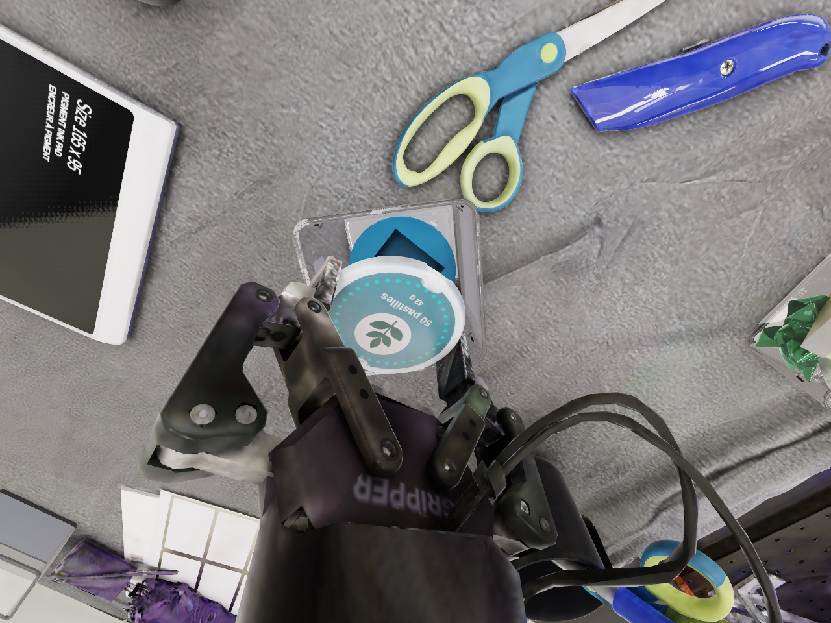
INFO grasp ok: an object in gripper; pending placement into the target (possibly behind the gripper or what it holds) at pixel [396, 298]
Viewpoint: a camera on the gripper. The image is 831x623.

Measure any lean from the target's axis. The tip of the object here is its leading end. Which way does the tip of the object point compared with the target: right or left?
Left

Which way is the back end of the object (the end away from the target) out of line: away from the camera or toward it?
Away from the camera

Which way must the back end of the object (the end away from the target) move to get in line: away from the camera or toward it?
Toward it

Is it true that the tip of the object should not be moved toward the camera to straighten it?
Yes

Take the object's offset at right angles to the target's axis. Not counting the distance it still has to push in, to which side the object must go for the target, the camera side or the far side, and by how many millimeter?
To the camera side, 5.2 mm.
